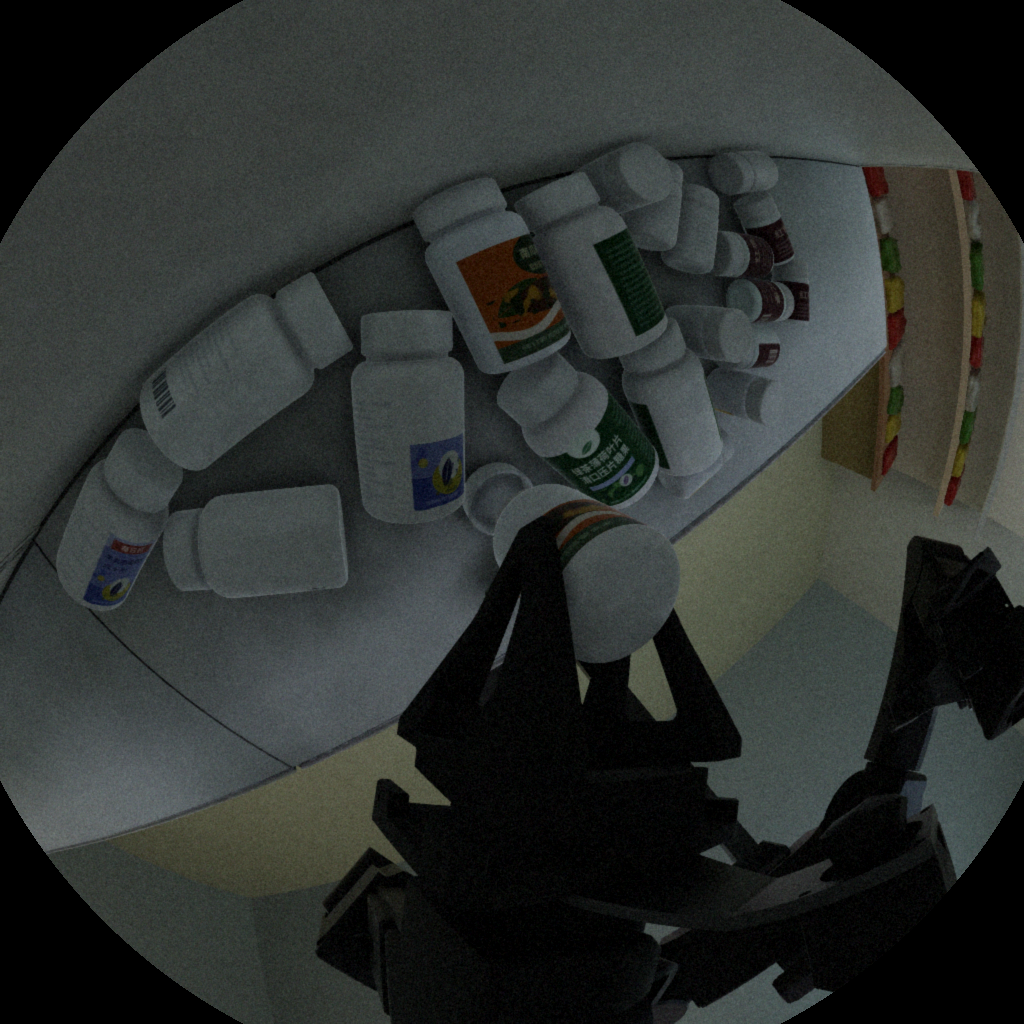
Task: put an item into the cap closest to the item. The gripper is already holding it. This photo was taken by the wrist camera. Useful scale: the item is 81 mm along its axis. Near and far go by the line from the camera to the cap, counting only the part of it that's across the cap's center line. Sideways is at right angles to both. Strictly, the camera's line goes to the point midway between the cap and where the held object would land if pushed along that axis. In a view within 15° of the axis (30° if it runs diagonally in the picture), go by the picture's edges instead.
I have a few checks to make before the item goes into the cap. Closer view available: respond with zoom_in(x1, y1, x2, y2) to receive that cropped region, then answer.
zoom_in(370, 370, 720, 720)
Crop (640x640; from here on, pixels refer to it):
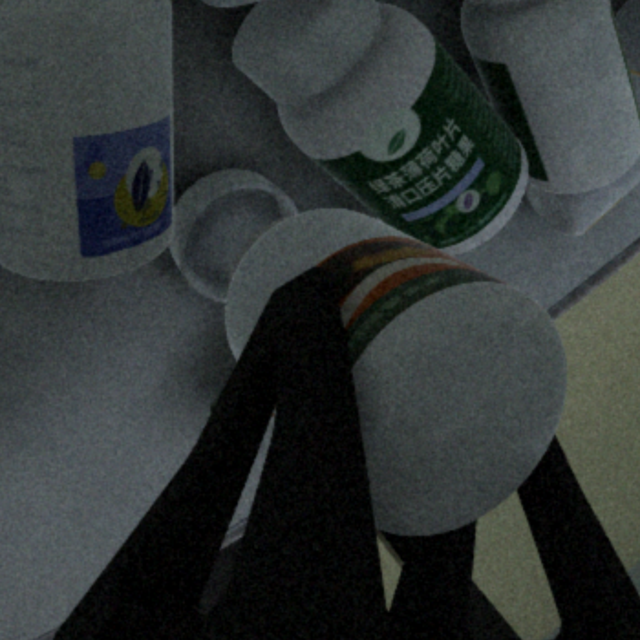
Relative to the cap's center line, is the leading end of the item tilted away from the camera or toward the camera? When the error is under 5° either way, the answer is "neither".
away
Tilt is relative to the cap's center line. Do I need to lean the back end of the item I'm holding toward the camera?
No.
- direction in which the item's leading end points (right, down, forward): [-0.33, -0.27, 0.90]
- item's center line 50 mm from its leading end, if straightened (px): (390, 386)
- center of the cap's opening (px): (243, 245)
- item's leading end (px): (290, 281)
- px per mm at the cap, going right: 3.3
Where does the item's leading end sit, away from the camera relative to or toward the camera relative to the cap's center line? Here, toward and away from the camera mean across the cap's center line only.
toward
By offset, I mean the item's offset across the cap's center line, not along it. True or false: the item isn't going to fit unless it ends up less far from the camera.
False
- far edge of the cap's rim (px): (277, 281)
